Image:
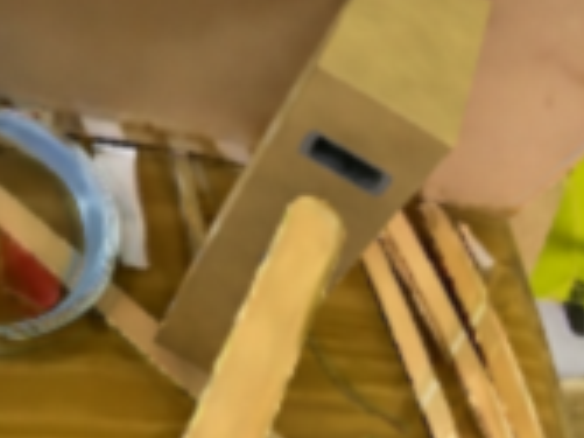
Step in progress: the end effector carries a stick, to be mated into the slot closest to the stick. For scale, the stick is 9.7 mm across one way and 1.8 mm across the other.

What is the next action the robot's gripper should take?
Tilt the stick's back end 6° toward the camera, pivoting on its leading end. Turn it 9° counterclockwise, as seen from its back end. Move the stick 4 mm away from the camera. Then guide it straight in.
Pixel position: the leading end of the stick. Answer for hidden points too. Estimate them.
(325, 204)
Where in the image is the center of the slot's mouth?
(345, 163)
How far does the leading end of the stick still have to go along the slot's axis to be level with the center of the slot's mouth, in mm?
16 mm
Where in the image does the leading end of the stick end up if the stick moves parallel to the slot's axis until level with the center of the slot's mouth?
(350, 143)
